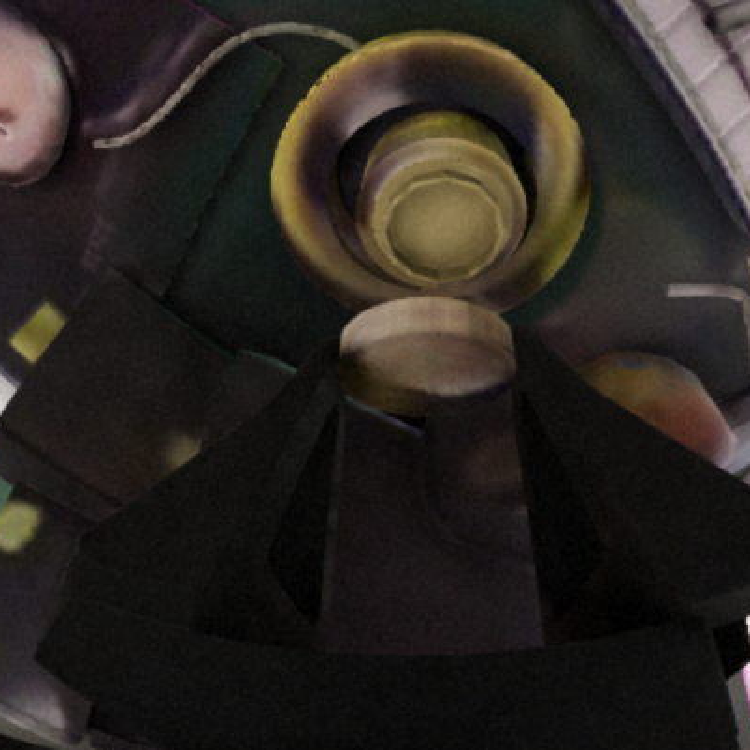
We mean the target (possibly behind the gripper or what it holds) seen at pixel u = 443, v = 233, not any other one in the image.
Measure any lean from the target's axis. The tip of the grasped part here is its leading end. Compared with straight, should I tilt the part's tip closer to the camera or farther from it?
Farther from the camera.
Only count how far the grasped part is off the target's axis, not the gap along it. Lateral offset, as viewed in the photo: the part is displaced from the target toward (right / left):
Left
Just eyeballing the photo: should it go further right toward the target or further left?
It should go further right.
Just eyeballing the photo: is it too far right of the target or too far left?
It's too far left.
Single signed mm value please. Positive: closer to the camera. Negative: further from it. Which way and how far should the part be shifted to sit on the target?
11
